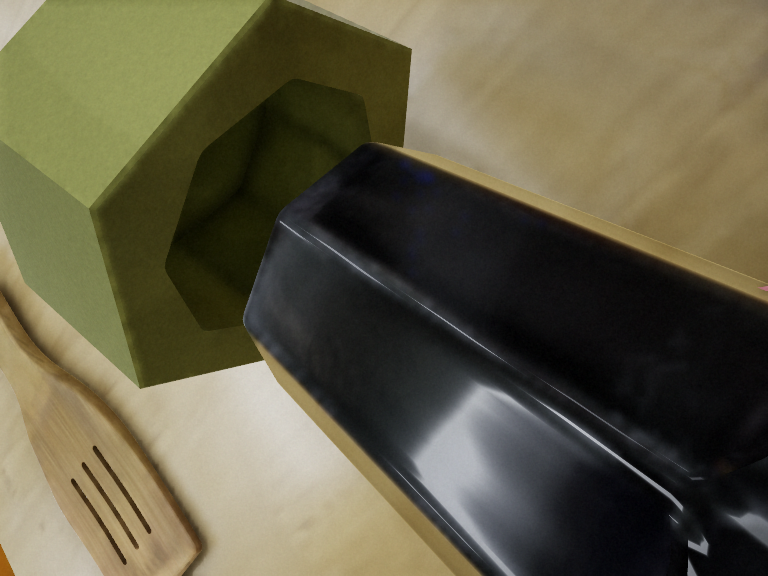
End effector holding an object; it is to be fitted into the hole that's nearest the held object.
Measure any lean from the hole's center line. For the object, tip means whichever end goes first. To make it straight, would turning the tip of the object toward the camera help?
Yes
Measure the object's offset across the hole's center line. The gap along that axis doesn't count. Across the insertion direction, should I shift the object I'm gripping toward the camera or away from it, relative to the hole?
I should shift it away from the camera.
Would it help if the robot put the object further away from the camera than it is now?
Yes
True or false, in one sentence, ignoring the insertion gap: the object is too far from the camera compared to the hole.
False, it is not too far from the camera.
